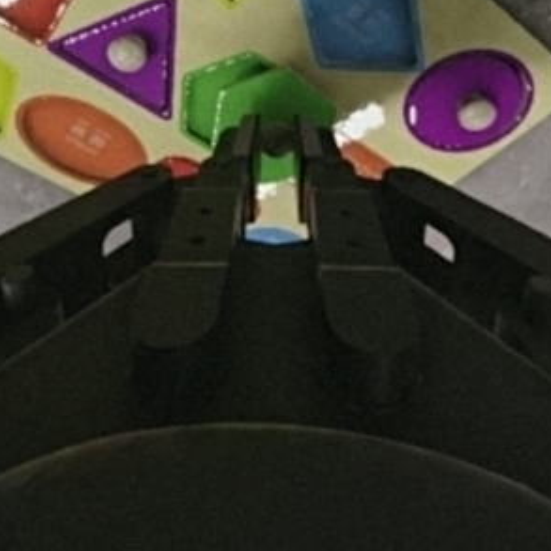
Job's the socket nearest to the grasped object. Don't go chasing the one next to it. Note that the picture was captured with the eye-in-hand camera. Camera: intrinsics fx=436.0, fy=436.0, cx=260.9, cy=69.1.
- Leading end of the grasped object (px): [273, 126]
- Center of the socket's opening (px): [243, 113]
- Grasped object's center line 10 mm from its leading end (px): [273, 137]
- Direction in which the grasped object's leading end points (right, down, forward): [0.04, -0.29, 0.96]
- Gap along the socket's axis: 9 mm
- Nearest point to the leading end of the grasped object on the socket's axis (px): [242, 126]
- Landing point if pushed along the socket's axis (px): [273, 113]
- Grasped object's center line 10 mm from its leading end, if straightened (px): [273, 143]

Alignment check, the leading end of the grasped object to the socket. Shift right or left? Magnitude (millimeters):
12 mm left

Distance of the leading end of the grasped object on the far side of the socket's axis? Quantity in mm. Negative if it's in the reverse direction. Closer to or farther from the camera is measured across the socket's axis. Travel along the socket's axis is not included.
-1

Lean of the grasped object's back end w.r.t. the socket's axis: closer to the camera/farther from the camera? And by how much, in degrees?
13.1° closer
